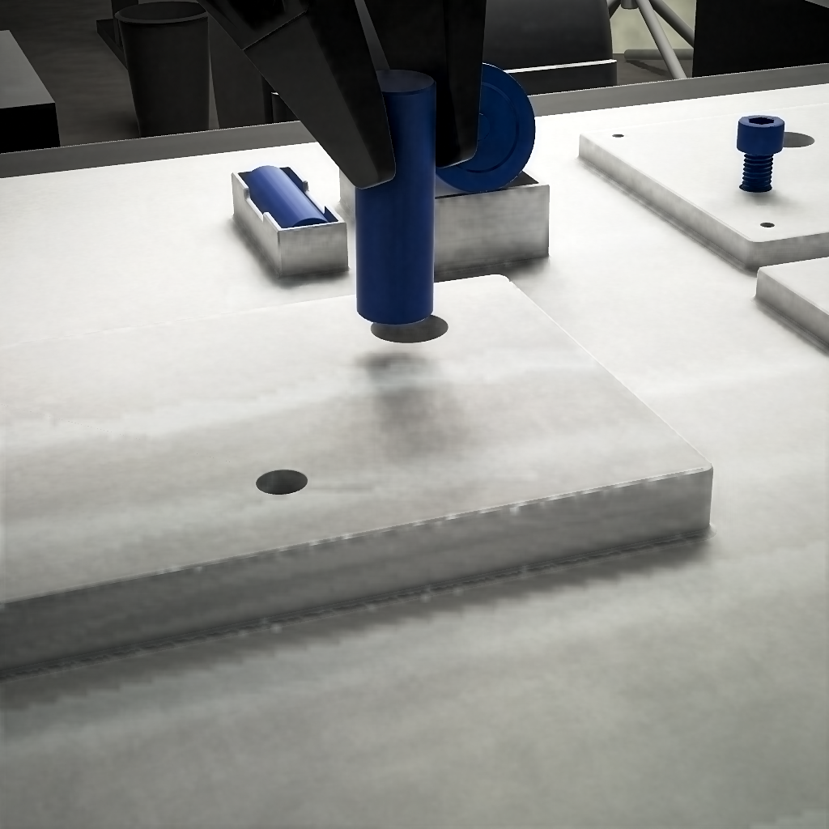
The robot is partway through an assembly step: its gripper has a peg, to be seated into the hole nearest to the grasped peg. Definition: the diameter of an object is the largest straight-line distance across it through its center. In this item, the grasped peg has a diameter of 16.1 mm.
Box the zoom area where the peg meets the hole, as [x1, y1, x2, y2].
[140, 50, 610, 520]
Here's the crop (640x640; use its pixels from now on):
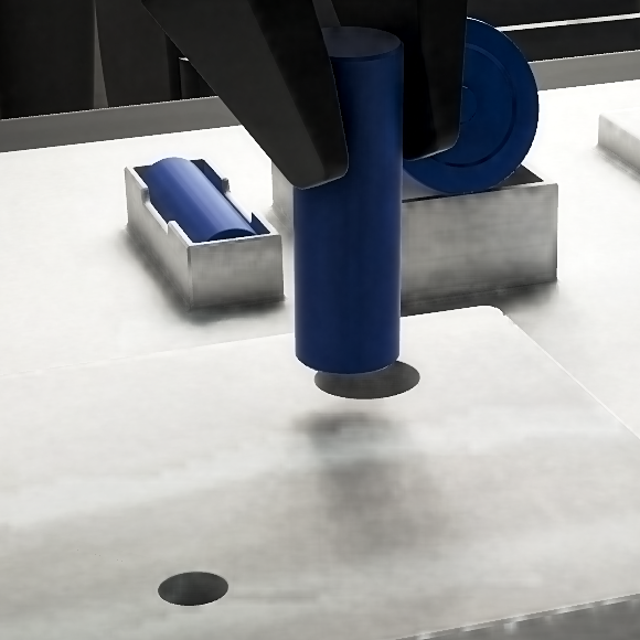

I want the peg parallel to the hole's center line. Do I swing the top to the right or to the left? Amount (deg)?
Left, 1.5°

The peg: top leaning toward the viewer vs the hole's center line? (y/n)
Yes

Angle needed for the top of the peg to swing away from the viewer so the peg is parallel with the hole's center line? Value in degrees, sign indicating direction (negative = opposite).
+2.5

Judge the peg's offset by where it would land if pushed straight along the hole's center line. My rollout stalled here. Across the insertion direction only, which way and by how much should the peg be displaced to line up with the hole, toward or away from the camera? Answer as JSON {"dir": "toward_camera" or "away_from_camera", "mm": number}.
{"dir": "away_from_camera", "mm": 11}

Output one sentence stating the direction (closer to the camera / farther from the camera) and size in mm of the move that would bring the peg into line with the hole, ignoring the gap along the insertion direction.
Move it 11 mm farther from the camera.

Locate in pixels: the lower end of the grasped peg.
(347, 354)

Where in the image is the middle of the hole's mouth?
(366, 377)

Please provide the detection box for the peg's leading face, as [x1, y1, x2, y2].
[295, 332, 399, 376]

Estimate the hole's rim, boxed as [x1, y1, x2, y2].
[314, 357, 419, 398]

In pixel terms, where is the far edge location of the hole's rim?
(366, 357)

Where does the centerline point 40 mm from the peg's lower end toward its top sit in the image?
(347, 102)

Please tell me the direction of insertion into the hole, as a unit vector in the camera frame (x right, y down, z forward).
[0.02, 0.90, 0.44]

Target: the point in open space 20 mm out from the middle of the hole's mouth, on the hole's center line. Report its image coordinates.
(364, 259)

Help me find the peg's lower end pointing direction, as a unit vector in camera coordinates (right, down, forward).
[-0.01, 0.88, 0.48]

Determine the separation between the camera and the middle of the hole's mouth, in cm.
34.2 cm

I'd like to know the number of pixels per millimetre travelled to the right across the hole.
6.3

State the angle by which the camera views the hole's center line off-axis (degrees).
67.0°

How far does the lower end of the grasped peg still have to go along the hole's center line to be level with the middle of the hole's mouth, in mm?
9 mm

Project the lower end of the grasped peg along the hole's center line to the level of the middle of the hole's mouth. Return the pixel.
(348, 405)

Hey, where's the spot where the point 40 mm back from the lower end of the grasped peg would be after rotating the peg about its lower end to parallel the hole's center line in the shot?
(340, 99)
